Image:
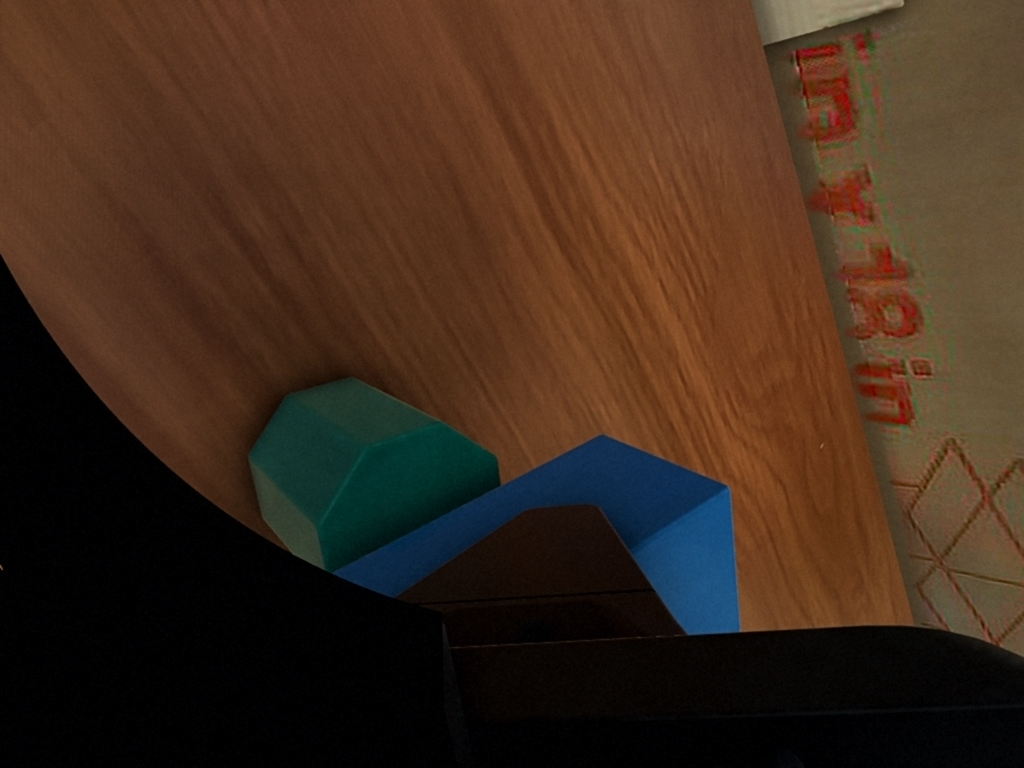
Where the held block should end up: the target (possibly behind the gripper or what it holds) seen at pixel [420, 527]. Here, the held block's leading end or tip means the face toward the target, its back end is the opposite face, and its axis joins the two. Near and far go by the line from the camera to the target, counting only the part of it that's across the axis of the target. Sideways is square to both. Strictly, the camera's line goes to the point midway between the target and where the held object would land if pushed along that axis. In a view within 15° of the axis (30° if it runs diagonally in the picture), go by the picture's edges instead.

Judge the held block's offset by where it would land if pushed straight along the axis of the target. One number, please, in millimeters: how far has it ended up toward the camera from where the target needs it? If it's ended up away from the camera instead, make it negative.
-7.3 mm

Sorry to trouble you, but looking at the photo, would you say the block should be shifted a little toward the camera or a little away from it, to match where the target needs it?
toward
